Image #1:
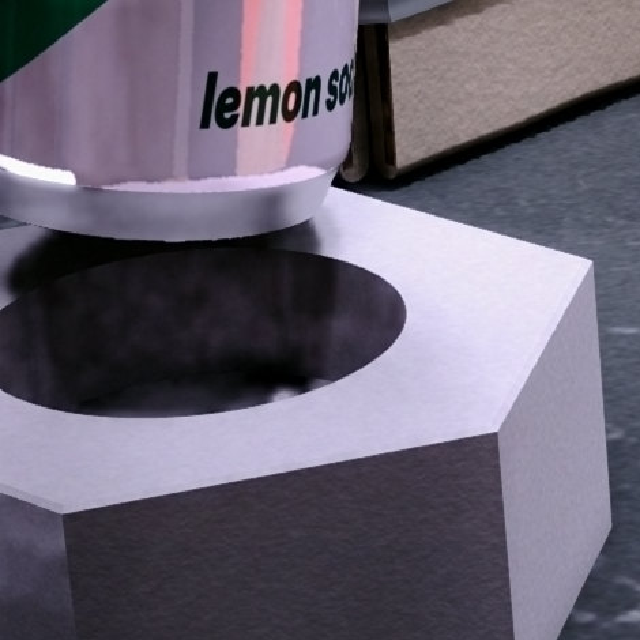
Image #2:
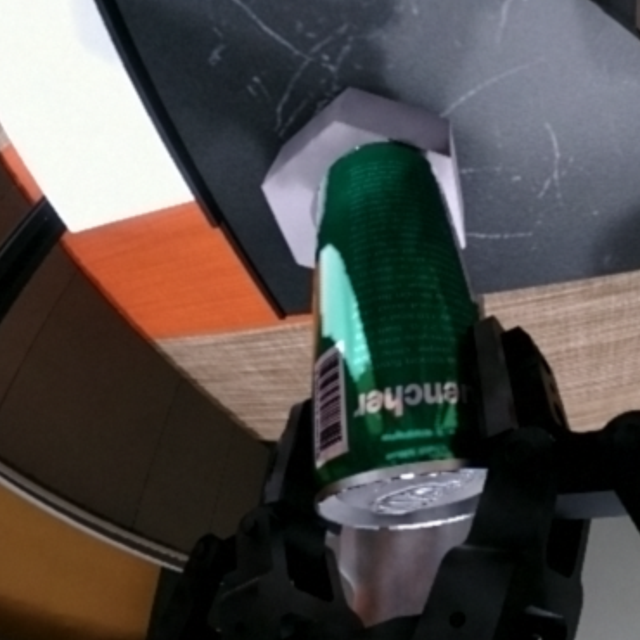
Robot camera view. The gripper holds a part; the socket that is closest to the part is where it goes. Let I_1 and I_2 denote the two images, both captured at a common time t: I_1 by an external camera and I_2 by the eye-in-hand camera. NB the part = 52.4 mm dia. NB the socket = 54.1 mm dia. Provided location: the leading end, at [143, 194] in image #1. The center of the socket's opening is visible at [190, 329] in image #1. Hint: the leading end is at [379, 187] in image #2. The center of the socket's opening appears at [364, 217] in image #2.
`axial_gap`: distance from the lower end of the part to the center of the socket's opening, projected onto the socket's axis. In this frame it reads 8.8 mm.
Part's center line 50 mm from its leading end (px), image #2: [389, 269]
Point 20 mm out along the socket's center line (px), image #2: [358, 245]
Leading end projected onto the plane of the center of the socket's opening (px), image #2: [381, 176]
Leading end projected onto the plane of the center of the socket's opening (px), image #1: [150, 257]

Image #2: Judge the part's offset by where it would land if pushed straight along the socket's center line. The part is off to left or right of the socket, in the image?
Right

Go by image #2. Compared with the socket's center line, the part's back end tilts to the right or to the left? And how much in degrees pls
Right, 9.9 deg

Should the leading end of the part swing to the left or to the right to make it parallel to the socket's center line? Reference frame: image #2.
Right

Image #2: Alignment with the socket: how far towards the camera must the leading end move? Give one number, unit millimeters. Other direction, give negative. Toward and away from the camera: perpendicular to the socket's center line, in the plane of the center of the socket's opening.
-25.8

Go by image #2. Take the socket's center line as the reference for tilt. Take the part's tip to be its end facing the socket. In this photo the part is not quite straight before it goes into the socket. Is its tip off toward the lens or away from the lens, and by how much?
Away from the lens, 2.5°
